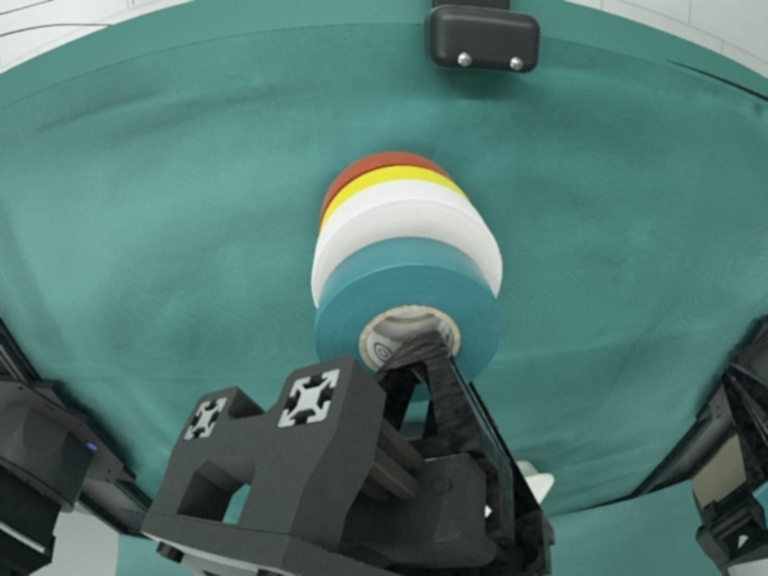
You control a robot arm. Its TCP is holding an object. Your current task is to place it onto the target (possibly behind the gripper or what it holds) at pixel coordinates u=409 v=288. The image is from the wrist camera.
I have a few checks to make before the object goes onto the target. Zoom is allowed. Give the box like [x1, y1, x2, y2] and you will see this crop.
[200, 110, 550, 460]
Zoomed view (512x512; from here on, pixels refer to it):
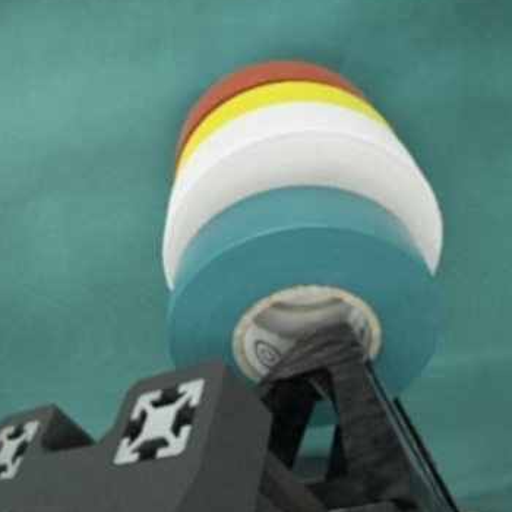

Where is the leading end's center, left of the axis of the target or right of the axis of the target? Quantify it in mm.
left, 3.3 mm

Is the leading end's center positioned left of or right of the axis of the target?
left
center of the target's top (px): [306, 260]
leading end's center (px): [300, 297]
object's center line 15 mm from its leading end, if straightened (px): [307, 334]

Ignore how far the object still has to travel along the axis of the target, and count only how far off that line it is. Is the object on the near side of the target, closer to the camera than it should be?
No

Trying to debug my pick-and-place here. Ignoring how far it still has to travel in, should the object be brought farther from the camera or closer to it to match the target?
Closer

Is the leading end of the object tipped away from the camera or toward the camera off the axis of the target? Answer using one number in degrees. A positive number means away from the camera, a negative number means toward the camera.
1
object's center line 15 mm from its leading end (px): [305, 334]
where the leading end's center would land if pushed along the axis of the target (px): [299, 289]
